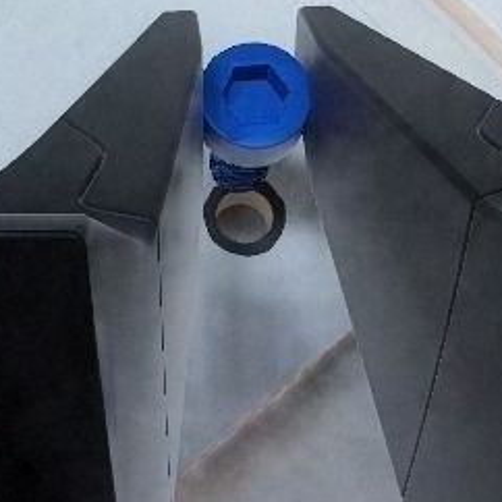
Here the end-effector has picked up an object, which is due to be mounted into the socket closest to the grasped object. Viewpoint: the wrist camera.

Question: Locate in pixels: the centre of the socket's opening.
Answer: (244, 215)

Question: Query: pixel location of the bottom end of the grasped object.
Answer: (238, 165)

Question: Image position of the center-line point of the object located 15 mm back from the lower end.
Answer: (245, 130)

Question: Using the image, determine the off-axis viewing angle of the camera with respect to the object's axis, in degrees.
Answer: 16.9

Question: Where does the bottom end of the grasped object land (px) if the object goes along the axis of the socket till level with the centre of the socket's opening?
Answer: (232, 192)

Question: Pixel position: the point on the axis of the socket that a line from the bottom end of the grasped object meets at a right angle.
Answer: (252, 190)

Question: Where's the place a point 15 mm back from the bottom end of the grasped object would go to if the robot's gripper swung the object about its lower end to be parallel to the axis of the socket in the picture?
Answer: (246, 129)

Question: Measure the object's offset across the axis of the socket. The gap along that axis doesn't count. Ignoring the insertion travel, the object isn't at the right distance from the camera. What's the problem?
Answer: It's too far from the camera.

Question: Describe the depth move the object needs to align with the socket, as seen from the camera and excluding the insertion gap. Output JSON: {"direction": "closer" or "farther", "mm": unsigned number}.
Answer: {"direction": "closer", "mm": 3}

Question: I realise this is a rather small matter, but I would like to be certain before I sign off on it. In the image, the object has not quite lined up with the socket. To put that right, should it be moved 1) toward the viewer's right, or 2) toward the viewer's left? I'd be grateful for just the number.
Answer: 1

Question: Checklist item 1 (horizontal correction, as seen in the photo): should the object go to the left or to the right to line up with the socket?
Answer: Right

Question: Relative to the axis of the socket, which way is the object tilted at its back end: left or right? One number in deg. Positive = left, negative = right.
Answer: 0.4

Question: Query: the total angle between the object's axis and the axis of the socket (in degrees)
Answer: 0.9
